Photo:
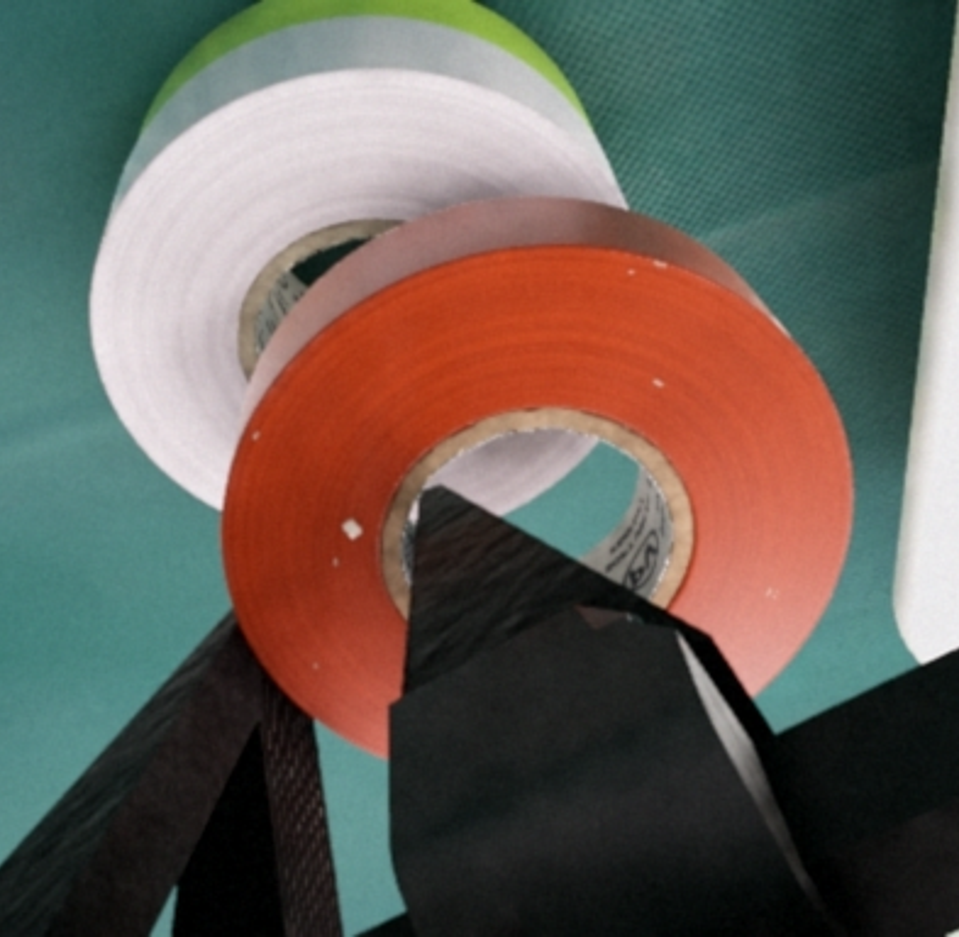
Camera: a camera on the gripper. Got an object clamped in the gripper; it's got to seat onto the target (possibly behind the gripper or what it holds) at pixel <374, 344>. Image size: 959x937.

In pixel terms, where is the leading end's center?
(519, 472)

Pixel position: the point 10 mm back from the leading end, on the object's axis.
(528, 511)

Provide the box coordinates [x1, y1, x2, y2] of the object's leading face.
[236, 194, 801, 692]

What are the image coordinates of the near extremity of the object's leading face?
(488, 198)

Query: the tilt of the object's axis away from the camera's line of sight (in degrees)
30°

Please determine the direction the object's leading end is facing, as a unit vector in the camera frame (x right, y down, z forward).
[-0.03, -0.48, 0.87]

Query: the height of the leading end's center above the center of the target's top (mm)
15.5 mm

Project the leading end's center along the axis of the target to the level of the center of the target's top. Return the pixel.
(505, 404)

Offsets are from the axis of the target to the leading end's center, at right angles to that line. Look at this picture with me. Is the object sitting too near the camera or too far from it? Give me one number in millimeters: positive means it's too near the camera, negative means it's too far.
-13.4 mm

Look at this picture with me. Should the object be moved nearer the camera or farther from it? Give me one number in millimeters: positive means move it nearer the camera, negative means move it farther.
+13.4 mm

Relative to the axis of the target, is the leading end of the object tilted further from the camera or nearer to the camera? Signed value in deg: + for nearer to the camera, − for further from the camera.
-11

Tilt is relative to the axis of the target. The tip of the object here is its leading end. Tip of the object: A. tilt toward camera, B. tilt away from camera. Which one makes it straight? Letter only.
A

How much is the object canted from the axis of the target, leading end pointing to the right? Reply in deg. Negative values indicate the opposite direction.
1

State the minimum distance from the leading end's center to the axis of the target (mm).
21.5 mm

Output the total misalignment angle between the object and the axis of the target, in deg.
11°
